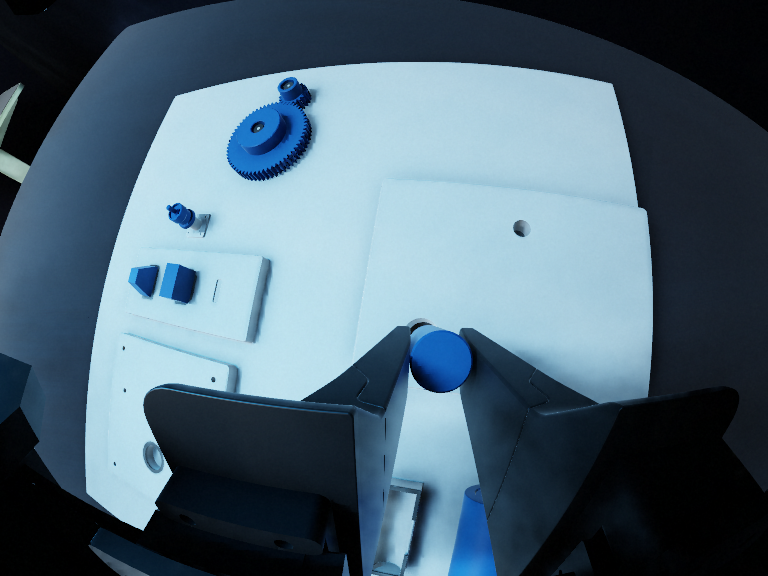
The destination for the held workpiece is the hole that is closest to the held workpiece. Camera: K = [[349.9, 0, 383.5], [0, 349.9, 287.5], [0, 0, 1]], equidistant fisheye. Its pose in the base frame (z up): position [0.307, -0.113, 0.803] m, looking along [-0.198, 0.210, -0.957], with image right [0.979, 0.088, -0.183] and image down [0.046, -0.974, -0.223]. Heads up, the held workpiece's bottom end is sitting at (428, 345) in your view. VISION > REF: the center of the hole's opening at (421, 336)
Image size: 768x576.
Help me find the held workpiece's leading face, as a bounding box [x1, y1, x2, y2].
[408, 325, 448, 365]
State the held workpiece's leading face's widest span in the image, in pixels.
41
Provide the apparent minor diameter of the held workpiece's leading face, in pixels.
40
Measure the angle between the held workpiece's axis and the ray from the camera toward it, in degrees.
6
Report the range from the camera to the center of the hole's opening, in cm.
16.3 cm
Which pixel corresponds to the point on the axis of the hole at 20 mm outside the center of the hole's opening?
(417, 331)
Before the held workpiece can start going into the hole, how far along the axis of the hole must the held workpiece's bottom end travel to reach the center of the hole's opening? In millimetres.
Hard to tell when looking along the axis: roughly 25 to 42 mm. A side view would settle it.
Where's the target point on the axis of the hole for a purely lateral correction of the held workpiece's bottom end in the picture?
(415, 329)
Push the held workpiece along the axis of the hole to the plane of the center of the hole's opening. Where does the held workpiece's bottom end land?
(431, 349)
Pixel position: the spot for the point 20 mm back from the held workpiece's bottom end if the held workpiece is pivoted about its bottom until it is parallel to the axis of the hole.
(424, 341)
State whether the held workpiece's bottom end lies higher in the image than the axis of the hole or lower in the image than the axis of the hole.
Lower
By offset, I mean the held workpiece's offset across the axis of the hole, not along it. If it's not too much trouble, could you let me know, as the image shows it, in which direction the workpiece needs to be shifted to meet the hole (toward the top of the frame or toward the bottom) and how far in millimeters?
Toward the top of the frame, 6.2 mm
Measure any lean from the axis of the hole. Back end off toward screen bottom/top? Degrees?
Toward screen bottom, 9°
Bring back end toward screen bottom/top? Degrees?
Toward screen top, 9°
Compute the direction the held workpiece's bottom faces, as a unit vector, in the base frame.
[-0.13, 0.14, -0.98]
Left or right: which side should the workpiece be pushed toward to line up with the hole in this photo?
left
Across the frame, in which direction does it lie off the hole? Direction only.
right
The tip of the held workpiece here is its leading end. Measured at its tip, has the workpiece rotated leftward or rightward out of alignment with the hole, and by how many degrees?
Leftward, 7°
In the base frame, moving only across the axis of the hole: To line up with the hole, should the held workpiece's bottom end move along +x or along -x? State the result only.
-x
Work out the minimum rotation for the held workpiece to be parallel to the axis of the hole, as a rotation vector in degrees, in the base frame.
[-8, -8, 0]
